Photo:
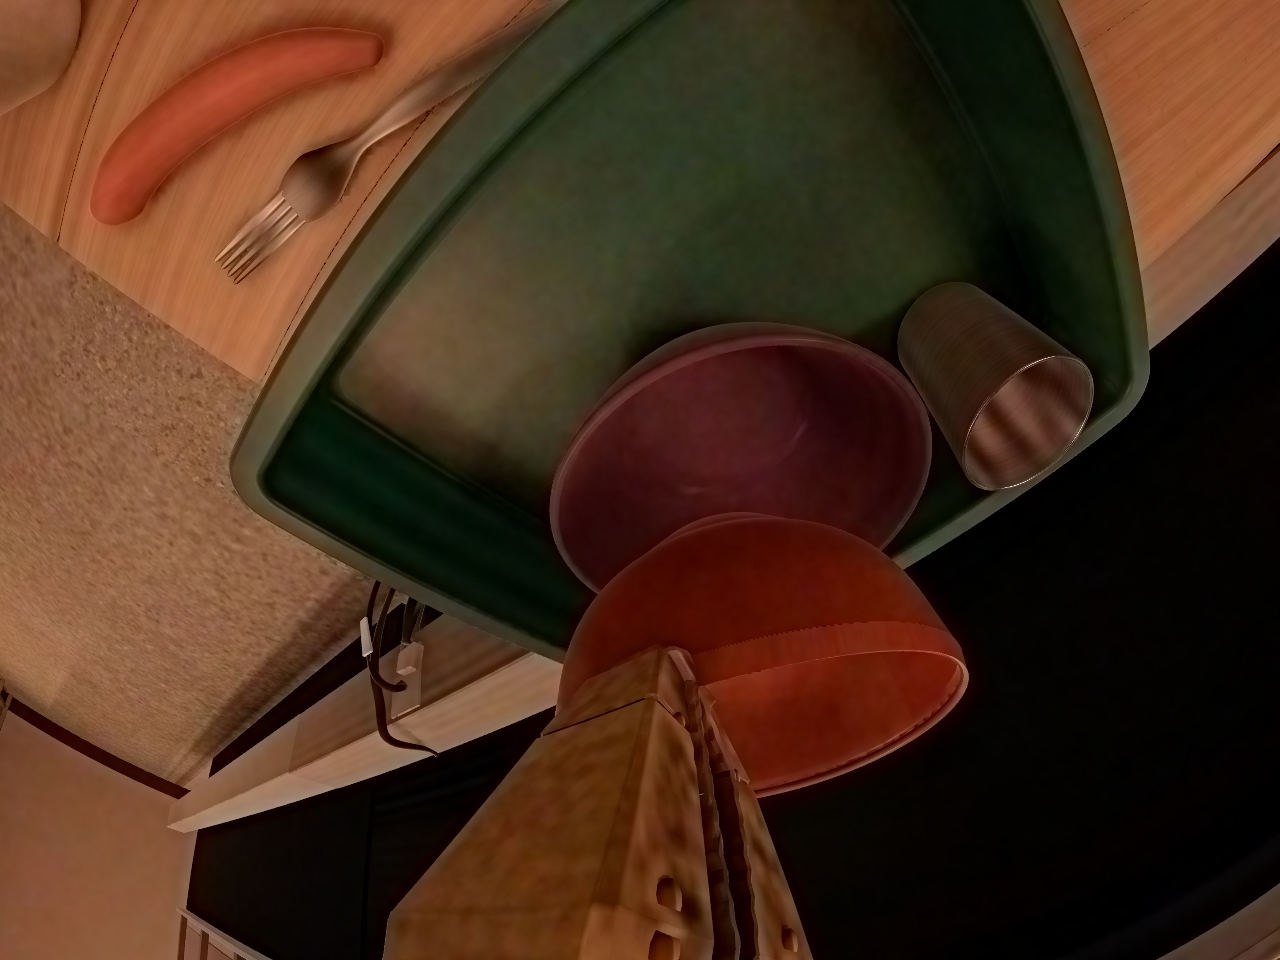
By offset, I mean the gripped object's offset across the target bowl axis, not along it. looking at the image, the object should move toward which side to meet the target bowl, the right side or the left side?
the right side

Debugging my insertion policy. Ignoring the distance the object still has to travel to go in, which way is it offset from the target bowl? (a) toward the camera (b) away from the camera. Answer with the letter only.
b
